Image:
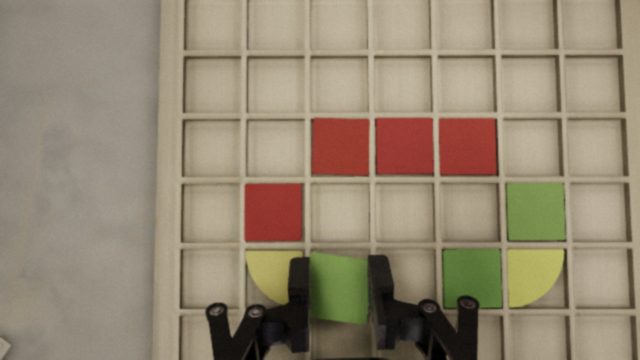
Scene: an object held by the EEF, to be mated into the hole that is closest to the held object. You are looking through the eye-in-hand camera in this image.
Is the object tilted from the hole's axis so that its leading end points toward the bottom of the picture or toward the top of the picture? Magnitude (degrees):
up, 1°
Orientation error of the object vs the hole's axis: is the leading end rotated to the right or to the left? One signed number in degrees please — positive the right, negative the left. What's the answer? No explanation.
0
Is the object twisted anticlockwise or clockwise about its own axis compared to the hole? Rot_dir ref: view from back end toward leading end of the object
clockwise
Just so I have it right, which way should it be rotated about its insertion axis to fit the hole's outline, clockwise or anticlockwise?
Anticlockwise
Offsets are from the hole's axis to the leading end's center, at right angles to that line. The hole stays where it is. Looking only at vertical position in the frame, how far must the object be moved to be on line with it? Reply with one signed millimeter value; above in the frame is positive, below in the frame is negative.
+1 mm
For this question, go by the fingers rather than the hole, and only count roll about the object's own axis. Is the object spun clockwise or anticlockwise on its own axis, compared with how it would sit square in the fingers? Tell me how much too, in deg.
clockwise, 9°
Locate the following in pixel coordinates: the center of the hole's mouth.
(340, 278)
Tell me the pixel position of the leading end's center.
(338, 286)
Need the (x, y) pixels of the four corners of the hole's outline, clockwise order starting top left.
(310, 248), (370, 248), (371, 309), (310, 309)
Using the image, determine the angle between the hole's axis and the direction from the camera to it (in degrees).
9°
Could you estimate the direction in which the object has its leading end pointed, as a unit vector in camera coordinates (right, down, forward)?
[0.01, 0.04, 1.00]
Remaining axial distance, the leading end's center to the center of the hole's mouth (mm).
Can't tell exactly when looking along the axis: roughly 5 to 26 mm. A side view would settle it.
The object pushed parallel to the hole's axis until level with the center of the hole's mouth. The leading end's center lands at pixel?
(336, 280)
